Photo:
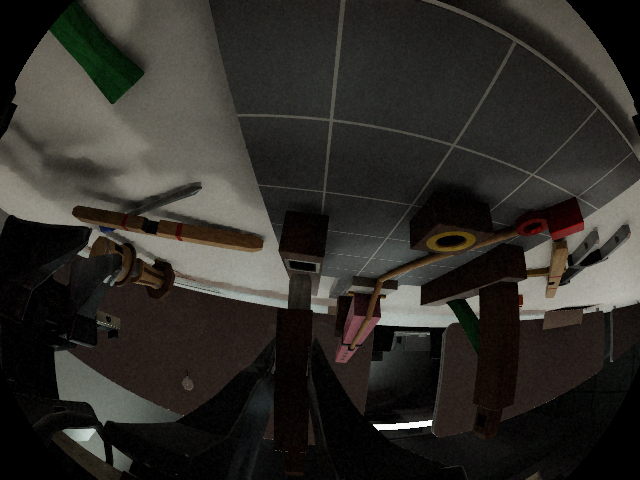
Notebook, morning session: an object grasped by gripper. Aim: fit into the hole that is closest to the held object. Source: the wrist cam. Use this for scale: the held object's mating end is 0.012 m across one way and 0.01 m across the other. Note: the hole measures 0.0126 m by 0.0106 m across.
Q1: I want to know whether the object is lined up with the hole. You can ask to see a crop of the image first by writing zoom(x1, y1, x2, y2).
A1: zoom(230, 220, 380, 370)
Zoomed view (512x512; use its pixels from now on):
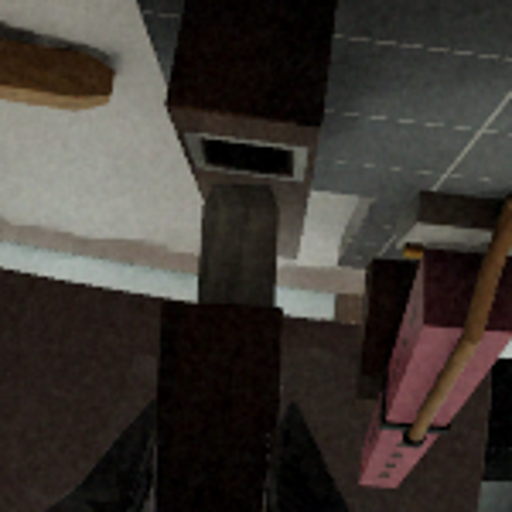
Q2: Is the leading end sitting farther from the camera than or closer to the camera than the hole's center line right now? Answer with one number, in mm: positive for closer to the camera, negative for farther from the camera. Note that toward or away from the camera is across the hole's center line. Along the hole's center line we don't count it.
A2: -4.7
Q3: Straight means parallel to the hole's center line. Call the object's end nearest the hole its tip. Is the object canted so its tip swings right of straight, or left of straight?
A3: Left
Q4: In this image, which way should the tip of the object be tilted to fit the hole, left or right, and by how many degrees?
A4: Right, 5 degrees
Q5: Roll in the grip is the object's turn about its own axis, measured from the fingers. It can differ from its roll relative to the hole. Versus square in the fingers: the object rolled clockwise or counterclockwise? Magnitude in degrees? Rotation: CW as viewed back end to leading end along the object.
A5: clockwise, 2 degrees
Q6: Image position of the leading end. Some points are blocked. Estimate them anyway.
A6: (243,190)
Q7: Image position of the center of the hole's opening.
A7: (247,158)
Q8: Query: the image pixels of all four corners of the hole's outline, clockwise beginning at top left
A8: (201,138), (290,150), (289,176), (209,165)
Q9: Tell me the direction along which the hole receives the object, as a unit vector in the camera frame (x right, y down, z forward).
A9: [0.12, -0.92, 0.37]
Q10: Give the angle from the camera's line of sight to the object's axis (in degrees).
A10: 80 degrees
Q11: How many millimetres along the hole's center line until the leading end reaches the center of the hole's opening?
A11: 3.3 mm
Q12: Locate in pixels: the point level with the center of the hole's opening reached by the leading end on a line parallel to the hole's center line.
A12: (247,167)
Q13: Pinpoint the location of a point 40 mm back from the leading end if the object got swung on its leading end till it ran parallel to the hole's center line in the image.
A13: (202,480)
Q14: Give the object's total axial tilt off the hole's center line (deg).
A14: 6 degrees
